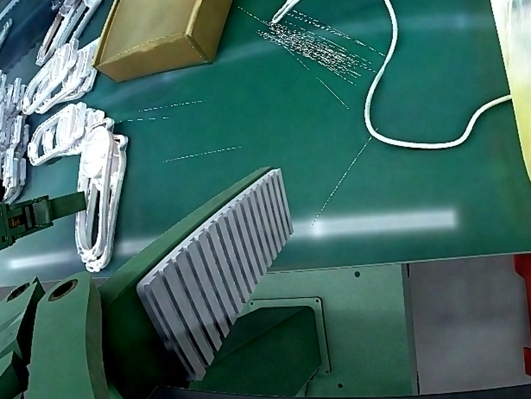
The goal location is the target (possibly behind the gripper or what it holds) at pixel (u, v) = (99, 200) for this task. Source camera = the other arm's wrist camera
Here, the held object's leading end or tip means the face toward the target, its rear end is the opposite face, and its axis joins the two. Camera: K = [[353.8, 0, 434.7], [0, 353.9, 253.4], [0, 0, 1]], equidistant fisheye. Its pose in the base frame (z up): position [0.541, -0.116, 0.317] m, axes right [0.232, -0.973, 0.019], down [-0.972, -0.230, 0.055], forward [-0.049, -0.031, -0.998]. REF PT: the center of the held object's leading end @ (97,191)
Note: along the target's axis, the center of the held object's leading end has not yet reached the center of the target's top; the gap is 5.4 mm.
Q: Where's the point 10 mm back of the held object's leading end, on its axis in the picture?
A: (91,190)

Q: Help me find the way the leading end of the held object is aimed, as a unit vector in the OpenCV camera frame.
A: [-0.02, 0.01, 1.00]

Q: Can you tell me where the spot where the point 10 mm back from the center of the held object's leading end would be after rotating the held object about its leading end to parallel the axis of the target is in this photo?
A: (91,190)

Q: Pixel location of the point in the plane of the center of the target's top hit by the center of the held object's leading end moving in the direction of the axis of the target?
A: (100,191)

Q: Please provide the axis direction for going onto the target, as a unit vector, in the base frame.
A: [0.00, 0.00, -1.00]

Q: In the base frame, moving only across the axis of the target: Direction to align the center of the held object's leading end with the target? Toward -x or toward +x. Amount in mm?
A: 11.3 mm -x

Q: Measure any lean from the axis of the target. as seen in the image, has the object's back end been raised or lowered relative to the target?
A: it's been raised.

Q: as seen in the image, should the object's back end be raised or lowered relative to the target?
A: it should be lowered.

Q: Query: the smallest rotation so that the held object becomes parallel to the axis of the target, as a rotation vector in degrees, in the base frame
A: [1, -4, 0]

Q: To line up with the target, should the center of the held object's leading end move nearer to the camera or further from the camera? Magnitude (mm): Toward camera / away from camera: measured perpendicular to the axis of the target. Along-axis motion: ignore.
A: Unclear from this view: somewhere between 4.0 mm nearer and 7.0 mm further. I'd look again from closer, or from another side.

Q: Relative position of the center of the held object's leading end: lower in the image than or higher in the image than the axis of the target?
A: higher

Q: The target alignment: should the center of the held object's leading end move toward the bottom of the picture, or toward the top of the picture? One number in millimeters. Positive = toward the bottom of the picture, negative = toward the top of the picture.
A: +11.2
